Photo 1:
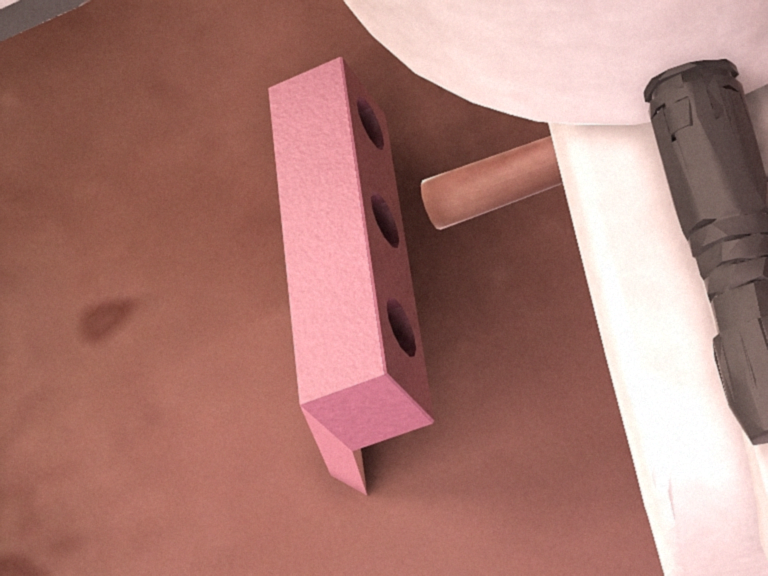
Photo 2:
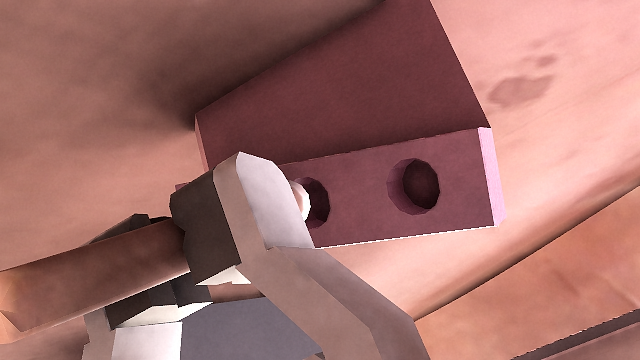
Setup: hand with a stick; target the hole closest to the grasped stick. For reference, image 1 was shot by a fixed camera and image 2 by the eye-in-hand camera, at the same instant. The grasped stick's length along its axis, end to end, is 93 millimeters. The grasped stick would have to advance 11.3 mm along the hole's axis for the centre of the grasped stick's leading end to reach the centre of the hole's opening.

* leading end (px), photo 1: (431, 204)
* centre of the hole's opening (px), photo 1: (385, 219)
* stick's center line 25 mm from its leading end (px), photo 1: (535, 170)
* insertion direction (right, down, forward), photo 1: [-0.89, 0.34, 0.29]
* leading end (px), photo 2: (288, 204)
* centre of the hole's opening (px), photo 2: (306, 203)
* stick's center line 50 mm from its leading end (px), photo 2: (181, 226)
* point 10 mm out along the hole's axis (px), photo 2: (290, 207)
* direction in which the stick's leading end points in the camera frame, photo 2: [0.34, -0.04, 0.94]
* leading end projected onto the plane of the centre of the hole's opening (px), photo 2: (307, 200)
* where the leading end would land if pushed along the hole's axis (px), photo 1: (387, 222)
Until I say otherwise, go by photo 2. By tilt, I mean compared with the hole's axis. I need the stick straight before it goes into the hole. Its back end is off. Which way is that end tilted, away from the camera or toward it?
Toward the camera.
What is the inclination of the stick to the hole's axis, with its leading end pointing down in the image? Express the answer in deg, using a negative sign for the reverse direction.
0.3
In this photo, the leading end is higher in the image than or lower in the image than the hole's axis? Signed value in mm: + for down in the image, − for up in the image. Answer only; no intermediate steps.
-0.9
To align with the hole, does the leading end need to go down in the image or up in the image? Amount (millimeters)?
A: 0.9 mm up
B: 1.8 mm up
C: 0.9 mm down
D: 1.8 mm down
C
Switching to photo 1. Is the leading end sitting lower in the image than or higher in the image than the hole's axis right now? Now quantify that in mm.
lower, 0.7 mm
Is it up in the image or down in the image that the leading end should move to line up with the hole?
up
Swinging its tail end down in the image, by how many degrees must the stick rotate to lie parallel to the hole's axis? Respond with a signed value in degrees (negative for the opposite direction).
-2.9
